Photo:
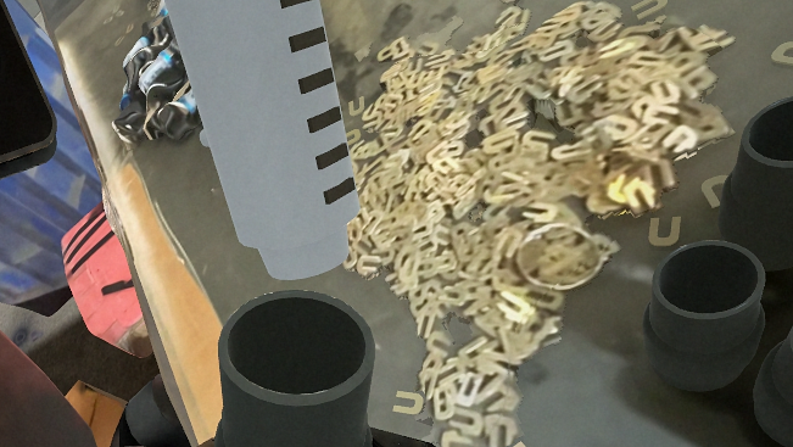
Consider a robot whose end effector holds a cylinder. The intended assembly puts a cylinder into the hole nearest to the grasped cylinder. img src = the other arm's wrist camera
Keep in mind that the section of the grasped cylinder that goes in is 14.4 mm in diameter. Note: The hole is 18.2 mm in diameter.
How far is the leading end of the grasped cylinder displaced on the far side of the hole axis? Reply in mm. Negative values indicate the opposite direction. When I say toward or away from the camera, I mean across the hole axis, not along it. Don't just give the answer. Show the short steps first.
Leading end at [308, 261], hole at [296, 339]
Gap along the axis ≈ 10.9 mm
Pushed straight in, it lands at [306, 326]
Its miss has a component of 12.6 px away from the camera
Scale that way ≈ 5.19 px/mm
Offset = 12.6 / 5.19 = 2.4 mm
=> 2.4

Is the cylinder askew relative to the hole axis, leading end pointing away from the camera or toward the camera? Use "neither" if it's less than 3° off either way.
Toward

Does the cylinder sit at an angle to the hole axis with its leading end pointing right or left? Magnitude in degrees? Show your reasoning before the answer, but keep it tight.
Leading end at [308, 261]
20 mm back along its center line: [263, 86]
If it were straight, that would be at [313, 92]
The difference has a component of 51.0 px left
At about 9.98 px/mm, that's 51.0 / 9.98 = 5.1 mm
Its tail end leans asin(5.1 / 20) = 15° that way, so its leading end points right
=> Right, 15°
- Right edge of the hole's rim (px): [367, 340]
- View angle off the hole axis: 45°
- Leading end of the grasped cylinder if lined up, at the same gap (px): [297, 273]
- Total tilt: 21°
